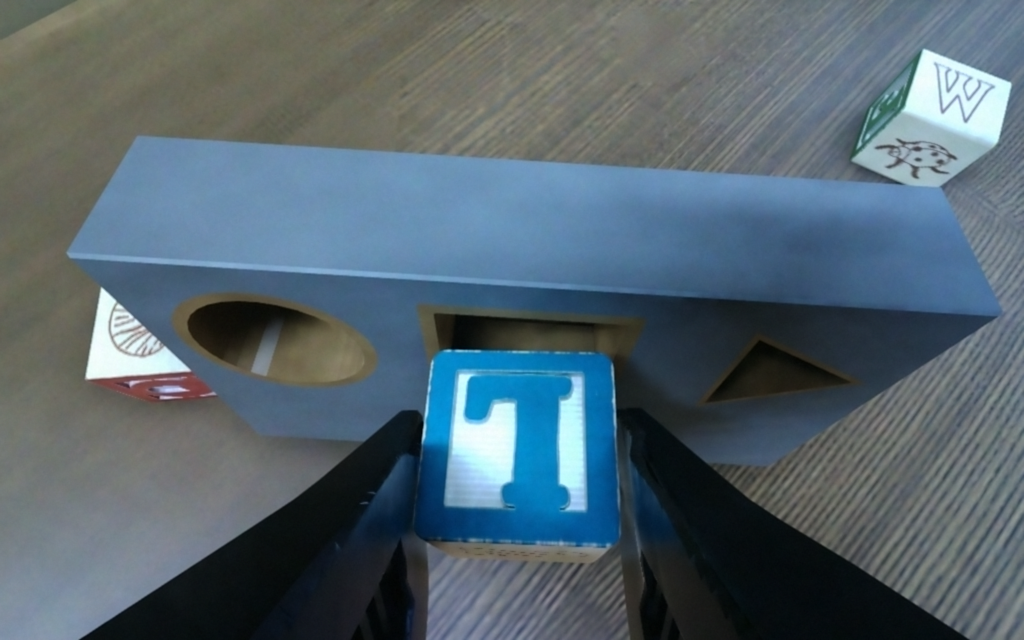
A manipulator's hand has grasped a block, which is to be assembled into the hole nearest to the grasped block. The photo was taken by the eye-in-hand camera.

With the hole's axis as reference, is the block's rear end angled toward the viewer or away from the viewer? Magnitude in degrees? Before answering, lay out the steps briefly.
If it were straight, the block would be seen about 65° from end-on
It's seen about 69° from end-on
Its rear end leans 69 - 65 = 4° away from the viewer, so its leading end points toward the viewer
Answer: 4 deg away
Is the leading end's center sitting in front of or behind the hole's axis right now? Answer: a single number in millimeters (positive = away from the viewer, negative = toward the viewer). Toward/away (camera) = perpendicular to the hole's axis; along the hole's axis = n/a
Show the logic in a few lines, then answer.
Leading end at (524, 382), hole at (525, 362)
Gap along the axis ≈ 2.2 mm
Pushed straight in, it lands at (524, 372)
Its miss has a component of 9.7 px away from the viewer
Scale that way ≈ 2.33 px/mm
Offset = 9.7 / 2.33 = 4.2 mm
Answer: +4.2
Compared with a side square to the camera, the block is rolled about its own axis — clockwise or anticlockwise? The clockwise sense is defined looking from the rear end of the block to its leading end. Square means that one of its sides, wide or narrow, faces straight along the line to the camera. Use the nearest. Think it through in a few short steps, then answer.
Across its leading end, its midline runs from (447, 380) to (602, 384)
Square to the camera, that would run from (447, 379) to (601, 385)
So it's rolled about 2° anticlockwise
Answer: anticlockwise
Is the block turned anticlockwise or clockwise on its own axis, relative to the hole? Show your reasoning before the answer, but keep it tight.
Across its leading end, its midline runs from (447, 380) to (602, 384)
Matched to the hole, that would run from (446, 378) to (601, 386)
So it's rolled about 5° anticlockwise
Answer: anticlockwise
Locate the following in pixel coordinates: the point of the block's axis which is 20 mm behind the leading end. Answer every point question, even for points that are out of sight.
(520, 489)
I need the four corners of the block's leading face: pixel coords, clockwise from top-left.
(434, 348), (611, 351), (595, 409), (457, 406)
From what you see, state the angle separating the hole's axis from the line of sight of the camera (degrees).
63
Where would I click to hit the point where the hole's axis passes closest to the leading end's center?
(524, 373)
